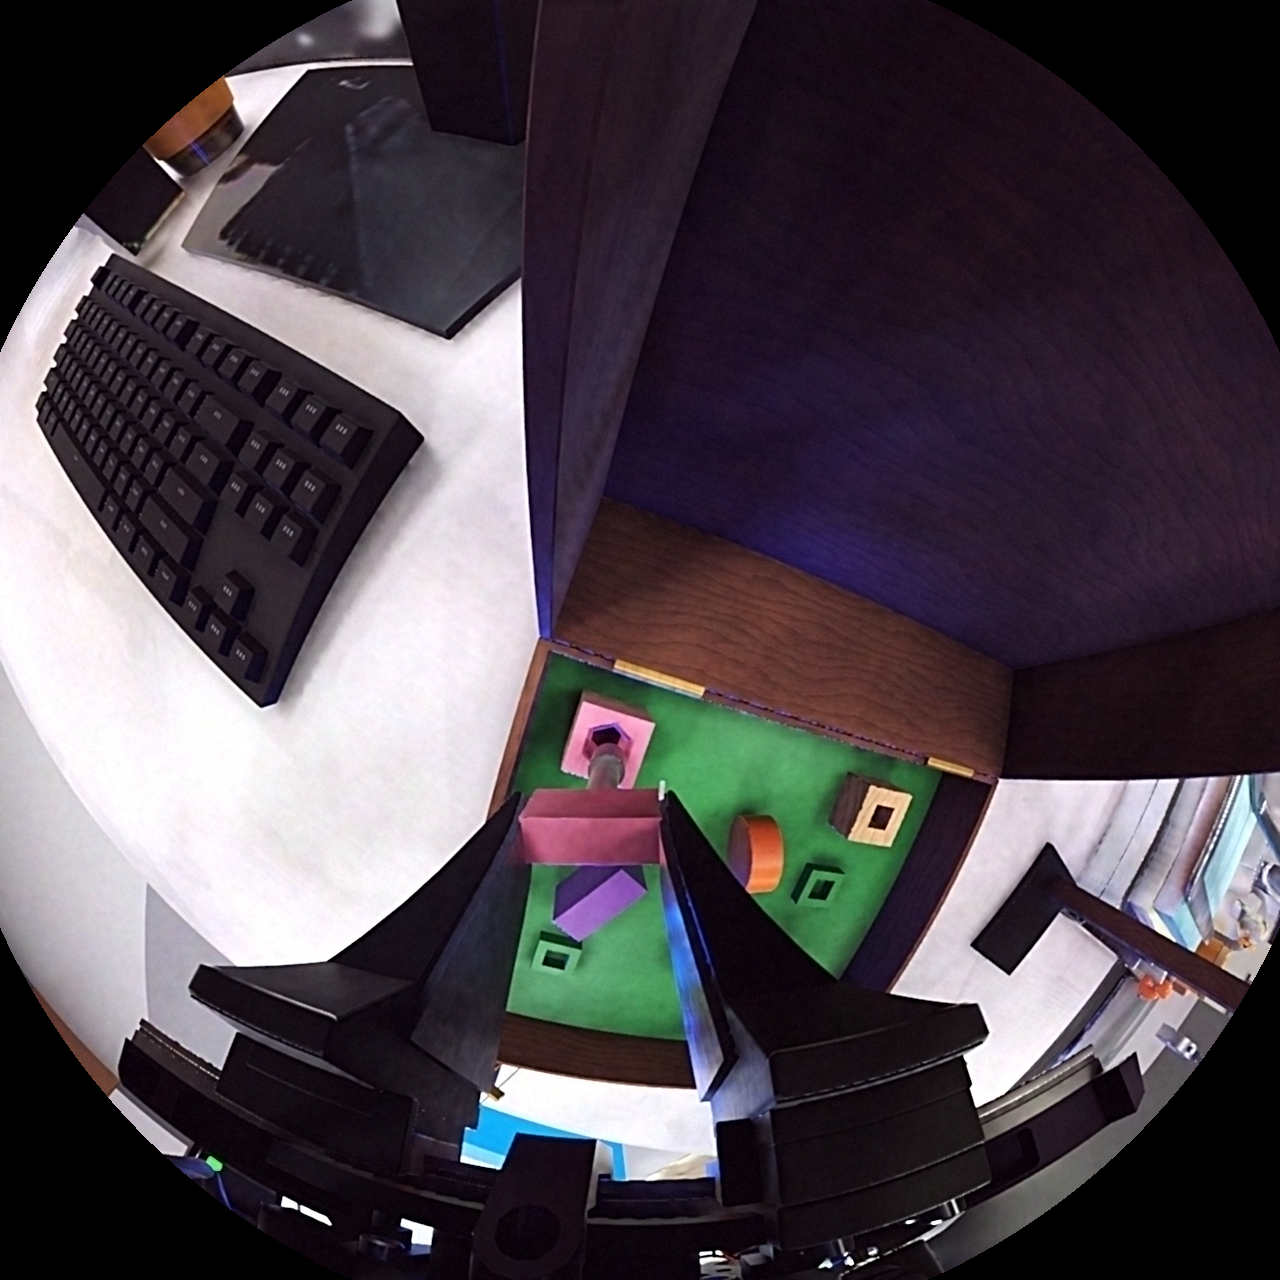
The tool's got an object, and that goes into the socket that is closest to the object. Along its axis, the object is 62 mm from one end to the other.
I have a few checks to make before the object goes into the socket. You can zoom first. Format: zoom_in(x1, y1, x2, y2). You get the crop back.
zoom_in(550, 720, 660, 830)
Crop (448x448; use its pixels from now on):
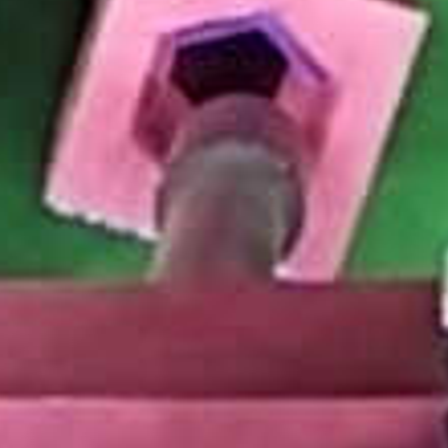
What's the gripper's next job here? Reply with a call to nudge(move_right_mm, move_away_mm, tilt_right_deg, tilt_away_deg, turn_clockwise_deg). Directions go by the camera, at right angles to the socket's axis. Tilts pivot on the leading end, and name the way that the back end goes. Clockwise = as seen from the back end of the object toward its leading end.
nudge(0.1, -1.9, 6, 2, 0)
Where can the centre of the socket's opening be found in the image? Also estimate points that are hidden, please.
(235, 112)
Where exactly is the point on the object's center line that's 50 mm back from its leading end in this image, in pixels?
(185, 407)
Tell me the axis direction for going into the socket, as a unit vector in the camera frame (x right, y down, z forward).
[-0.10, -0.06, 0.99]
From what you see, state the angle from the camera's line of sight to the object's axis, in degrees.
17.2 degrees
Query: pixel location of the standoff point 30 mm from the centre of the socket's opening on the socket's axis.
(252, 232)
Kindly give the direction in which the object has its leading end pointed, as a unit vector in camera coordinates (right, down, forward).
[0.00, -0.05, 1.00]
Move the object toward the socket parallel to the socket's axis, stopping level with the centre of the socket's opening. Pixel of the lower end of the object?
(237, 133)
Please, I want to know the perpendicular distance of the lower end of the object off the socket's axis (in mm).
1.9 mm
